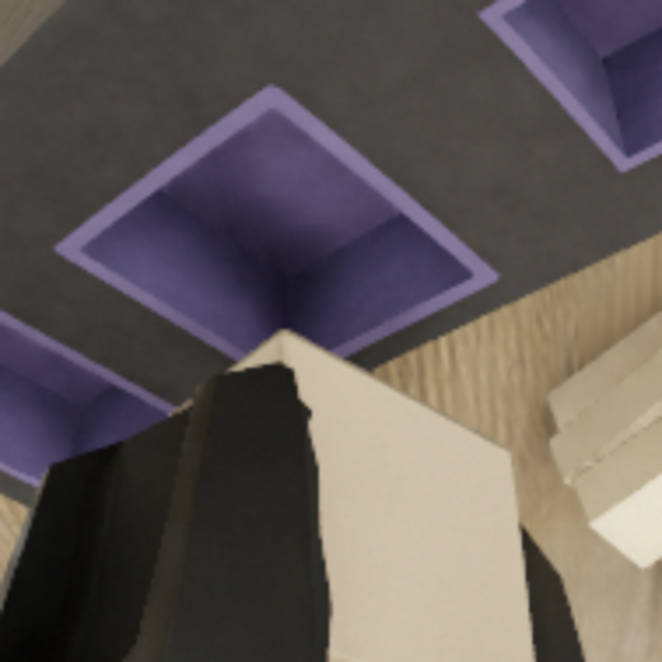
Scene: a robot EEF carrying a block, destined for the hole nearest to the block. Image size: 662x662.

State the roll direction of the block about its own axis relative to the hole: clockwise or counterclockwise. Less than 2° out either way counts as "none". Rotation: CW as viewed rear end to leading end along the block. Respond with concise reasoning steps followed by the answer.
Across its leading end, its midline runs from (185, 395) to (413, 498)
Matched to the hole, that would run from (196, 388) to (402, 504)
So it's rolled about 6° counterclockwise
Final answer: counterclockwise
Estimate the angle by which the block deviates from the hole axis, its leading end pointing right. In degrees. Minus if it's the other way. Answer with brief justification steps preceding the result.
Leading end at (308, 451)
10 mm back along its center line: (309, 538)
If it were straight, that would be at (304, 539)
The difference has a component of 5.0 px right
At about 10.32 px/mm, that's 5.0 / 10.32 = 0.5 mm
Its rear end leans asin(0.5 / 10) = 3° that way, so its leading end points left
Final answer: -3
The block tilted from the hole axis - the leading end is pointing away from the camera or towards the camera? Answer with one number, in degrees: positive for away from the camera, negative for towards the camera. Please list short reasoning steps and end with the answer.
Leading end at (308, 451)
10 mm back along its center line: (309, 538)
If it were straight, that would be at (304, 539)
The difference has a component of 1.4 px towards the camera
At about 4.57 px/mm, that's 1.4 / 4.57 = 0.3 mm
Its rear end leans asin(0.3 / 10) = 2° that way, so its leading end points away from the camera
Final answer: 2
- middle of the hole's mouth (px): (277, 259)
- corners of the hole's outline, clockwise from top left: (77, 250), (271, 105), (477, 275), (281, 376)
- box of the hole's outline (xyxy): [77, 105, 477, 376]
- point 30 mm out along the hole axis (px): (260, 485)
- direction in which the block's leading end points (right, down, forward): [-0.01, -0.87, 0.49]
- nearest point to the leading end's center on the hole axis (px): (262, 450)
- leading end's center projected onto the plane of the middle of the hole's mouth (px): (317, 259)
